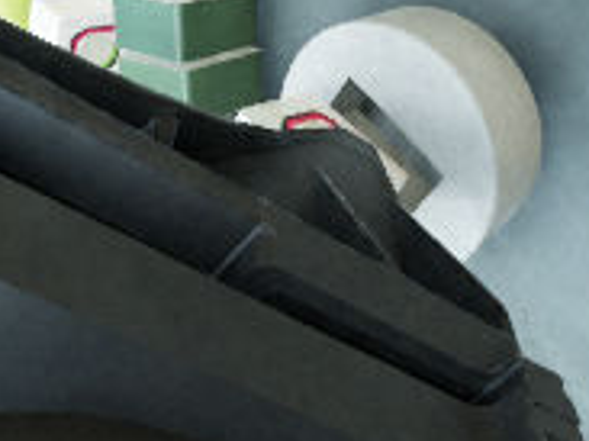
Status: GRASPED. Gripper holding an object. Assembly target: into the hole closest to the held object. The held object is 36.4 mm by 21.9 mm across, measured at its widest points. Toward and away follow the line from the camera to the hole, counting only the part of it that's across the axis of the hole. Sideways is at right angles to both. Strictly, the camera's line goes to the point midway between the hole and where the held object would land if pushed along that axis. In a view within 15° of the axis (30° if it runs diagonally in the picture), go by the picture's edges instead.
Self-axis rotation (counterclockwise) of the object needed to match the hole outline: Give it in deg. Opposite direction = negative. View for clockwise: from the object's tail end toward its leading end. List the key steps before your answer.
Across its leading end, its midline runs from (291, 119) to (388, 204)
Matched to the hole, that would run from (294, 115) to (385, 208)
So it's rolled about 5° counterclockwise
=> -5
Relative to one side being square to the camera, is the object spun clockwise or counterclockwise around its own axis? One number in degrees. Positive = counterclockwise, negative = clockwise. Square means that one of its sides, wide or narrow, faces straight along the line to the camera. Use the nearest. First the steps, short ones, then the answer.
Across its leading end, its midline runs from (291, 119) to (388, 204)
Square to the camera, that would run from (309, 102) to (368, 221)
So it's rolled about 25° counterclockwise
=> 25
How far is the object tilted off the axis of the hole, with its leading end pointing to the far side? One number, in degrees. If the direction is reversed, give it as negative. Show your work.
Leading end at (338, 160)
10 mm back along its center line: (323, 168)
If it were straight, that would be at (316, 172)
The difference has a component of 7.2 px to the near side
At about 2.64 px/mm, that's 7.2 / 2.64 = 2.7 mm
Its tail end leans asin(2.7 / 10) = 16° that way, so its leading end points to the far side
=> 16
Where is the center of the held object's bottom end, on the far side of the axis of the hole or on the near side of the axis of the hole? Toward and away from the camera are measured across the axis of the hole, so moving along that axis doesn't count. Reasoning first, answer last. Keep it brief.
Leading end at (338, 160), hole at (374, 151)
Gap along the axis ≈ 6.6 mm
Pushed straight in, it lands at (352, 153)
Its miss has a component of 20.4 px to the far side
Scale that way ≈ 2.65 px/mm
Offset = 20.4 / 2.65 = 7.7 mm
=> Far side
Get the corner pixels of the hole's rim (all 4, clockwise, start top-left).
(349, 75), (445, 176), (400, 228), (313, 129)
